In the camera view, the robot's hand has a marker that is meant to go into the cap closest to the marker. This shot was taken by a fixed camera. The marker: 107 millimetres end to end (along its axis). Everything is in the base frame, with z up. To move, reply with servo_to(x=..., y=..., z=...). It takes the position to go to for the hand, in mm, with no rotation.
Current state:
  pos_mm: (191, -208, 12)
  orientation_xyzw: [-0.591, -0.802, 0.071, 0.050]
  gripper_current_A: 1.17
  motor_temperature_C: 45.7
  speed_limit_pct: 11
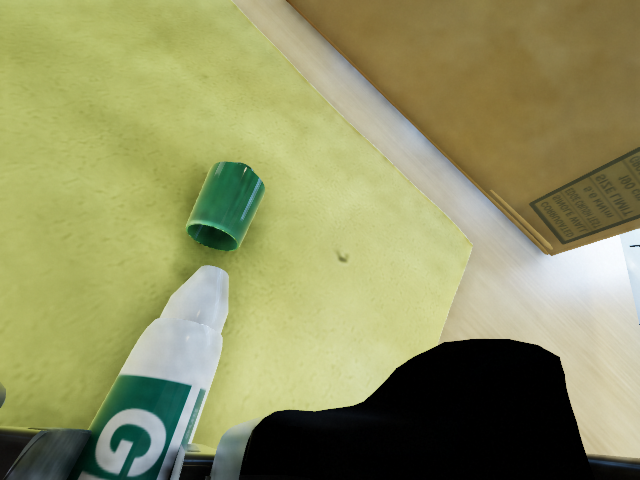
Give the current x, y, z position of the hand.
(191, -208, 12)
